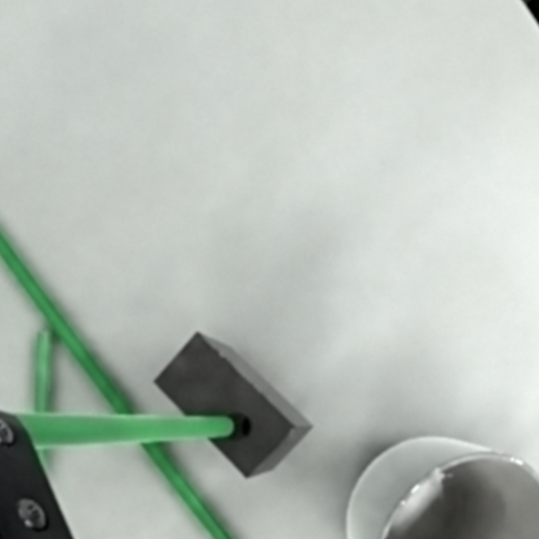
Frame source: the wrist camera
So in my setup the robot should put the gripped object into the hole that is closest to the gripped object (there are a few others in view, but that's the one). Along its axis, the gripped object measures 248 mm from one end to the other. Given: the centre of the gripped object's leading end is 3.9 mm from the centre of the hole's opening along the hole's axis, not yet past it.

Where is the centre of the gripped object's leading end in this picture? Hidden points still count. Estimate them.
(224, 426)

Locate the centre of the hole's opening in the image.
(236, 426)

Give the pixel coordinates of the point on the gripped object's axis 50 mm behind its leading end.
(179, 428)

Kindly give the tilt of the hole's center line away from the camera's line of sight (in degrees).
15 deg

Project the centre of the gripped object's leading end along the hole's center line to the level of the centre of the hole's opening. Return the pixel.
(226, 426)

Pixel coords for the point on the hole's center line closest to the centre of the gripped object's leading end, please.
(234, 426)

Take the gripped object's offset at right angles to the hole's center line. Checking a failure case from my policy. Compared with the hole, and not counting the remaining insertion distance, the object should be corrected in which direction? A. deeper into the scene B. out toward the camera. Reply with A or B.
B

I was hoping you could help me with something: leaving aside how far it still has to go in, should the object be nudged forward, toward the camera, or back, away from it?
forward

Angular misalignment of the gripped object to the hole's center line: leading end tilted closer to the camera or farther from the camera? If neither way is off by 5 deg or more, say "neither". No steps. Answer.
neither
